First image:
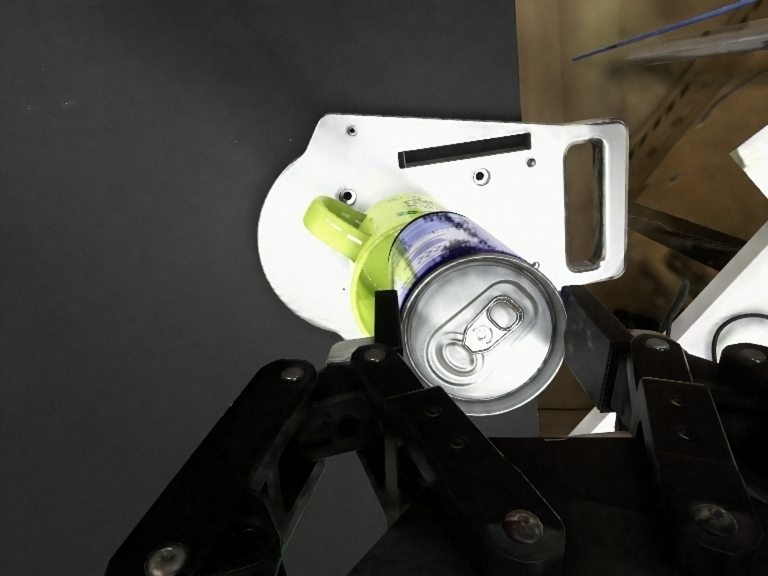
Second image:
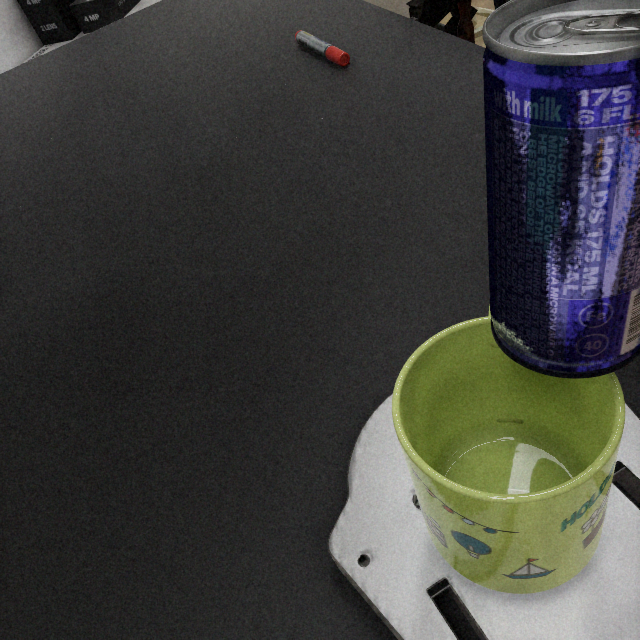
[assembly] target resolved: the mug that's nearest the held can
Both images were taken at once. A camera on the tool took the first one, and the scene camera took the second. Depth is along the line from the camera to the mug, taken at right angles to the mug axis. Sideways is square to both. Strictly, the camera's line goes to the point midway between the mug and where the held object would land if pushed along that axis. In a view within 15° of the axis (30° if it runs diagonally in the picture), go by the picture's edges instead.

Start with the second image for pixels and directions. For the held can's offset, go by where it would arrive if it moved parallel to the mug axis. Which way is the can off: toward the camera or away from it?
Away from the camera, 13.0 mm.

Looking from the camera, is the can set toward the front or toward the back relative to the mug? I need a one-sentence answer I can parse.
It is set toward the back.

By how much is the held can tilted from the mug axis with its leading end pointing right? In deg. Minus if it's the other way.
-1.7

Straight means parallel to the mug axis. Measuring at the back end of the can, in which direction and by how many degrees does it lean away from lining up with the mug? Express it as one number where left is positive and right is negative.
-1.7°

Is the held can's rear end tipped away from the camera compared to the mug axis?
yes

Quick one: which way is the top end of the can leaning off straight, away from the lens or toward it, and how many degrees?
Away from the lens, 4.9°

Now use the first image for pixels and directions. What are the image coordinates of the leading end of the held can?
(440, 263)

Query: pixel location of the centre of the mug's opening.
(427, 295)

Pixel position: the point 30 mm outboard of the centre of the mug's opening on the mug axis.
(437, 315)

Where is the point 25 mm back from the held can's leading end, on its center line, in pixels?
(447, 276)

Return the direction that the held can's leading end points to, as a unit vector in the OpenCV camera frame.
[-0.02, -0.26, 0.97]

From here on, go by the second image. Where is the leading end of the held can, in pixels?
(566, 323)

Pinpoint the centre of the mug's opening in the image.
(501, 396)

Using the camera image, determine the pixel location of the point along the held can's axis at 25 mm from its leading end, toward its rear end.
(571, 268)

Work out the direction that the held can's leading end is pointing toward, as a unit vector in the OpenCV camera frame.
[0.21, 0.73, 0.66]

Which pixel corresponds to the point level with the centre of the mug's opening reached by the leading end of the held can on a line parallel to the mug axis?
(564, 371)

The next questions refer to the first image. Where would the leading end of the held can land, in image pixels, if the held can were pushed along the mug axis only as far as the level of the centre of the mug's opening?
(431, 249)

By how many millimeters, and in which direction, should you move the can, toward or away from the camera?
22.5 mm away from the camera

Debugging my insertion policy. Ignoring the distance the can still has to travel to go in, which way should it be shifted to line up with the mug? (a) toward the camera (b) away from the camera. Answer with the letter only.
b

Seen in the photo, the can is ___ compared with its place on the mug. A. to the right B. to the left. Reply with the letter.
A

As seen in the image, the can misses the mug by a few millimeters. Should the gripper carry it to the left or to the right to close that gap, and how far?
To the left, 13.5 mm
